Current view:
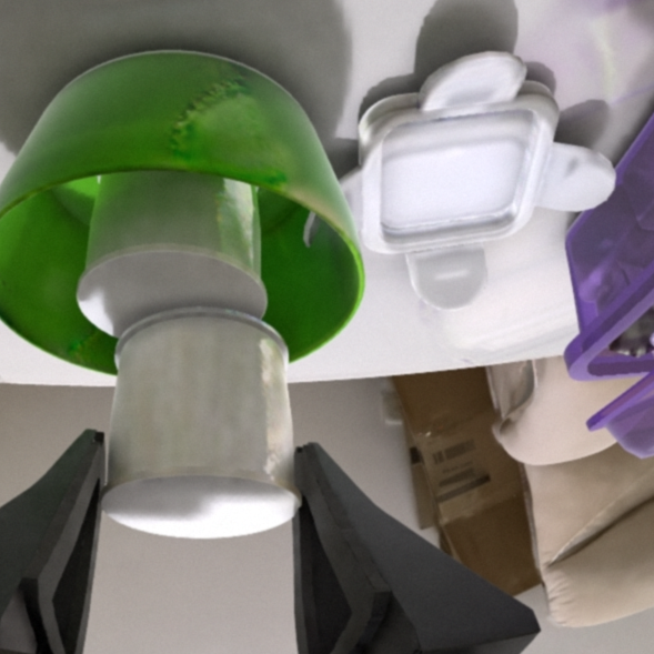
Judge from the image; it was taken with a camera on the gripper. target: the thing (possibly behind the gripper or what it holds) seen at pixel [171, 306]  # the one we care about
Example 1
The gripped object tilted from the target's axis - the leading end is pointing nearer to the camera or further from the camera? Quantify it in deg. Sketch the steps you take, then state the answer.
Leading end at [201, 358]
30 mm back along its center line: [200, 455]
If it were straight, that would be at [199, 459]
The difference has a component of 4.1 px nearer to the camera
At about 1.12 px/mm, that's 4.1 / 1.12 = 3.7 mm
Its tail end leans asin(3.7 / 30) = 7° that way, so its leading end points further from the camera
Answer: 7° further

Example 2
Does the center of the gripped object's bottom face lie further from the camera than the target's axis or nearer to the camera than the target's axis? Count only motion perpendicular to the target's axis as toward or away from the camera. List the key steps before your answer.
Leading end at [201, 358], target at [171, 306]
Gap along the axis ≈ 3.9 mm
Pushed straight on, it lands at [201, 346]
Its miss has a component of 38.5 px further from the camera
Scale that way ≈ 1.8 px/mm
Offset = 38.5 / 1.8 = 21.4 mm
Answer: Further

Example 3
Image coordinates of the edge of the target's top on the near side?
[170, 249]

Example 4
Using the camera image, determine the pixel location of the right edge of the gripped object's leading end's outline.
[287, 359]

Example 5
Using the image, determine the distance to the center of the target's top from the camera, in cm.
15.8 cm

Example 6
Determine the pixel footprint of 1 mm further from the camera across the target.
2.0
